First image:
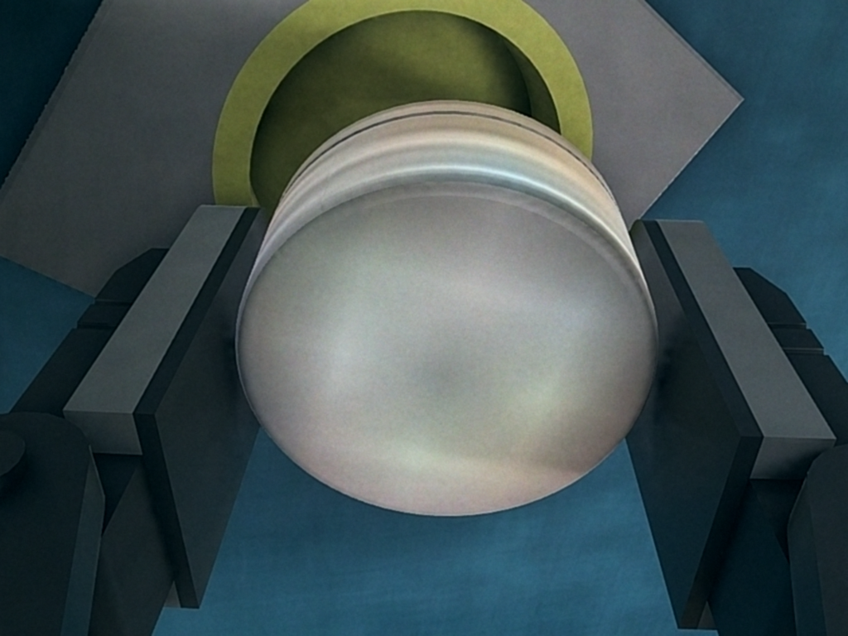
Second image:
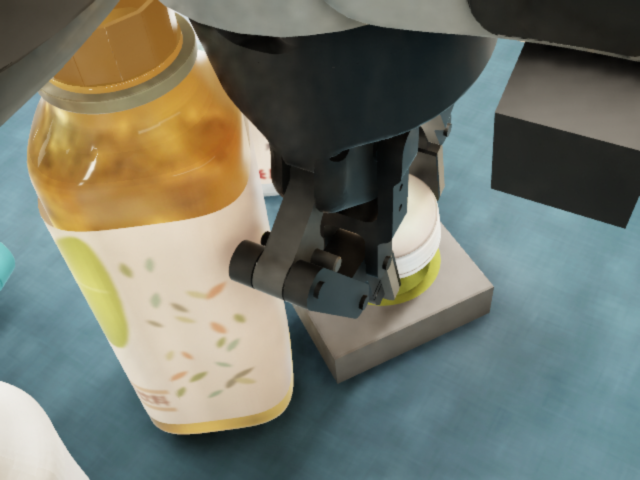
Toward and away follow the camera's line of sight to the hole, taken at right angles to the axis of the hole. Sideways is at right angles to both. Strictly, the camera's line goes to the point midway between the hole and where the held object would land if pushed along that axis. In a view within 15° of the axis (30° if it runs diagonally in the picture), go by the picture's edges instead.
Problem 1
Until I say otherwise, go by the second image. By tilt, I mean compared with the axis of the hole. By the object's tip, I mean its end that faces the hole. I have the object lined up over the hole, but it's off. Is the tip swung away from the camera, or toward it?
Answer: Away from the camera.
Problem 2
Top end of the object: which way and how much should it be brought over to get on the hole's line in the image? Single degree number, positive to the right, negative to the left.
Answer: 5.3°
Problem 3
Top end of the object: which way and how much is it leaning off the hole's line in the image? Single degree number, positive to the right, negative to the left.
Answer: -5.3°
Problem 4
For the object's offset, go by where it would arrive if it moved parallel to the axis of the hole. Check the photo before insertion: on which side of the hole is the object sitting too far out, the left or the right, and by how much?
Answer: The right, 4.0 mm
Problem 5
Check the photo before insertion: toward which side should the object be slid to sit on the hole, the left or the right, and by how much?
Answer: The left, 4.0 mm
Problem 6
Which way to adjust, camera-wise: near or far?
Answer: Far.
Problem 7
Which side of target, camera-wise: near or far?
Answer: Near.
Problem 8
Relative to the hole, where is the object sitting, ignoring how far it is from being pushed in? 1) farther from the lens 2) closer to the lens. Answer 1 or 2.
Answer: 2
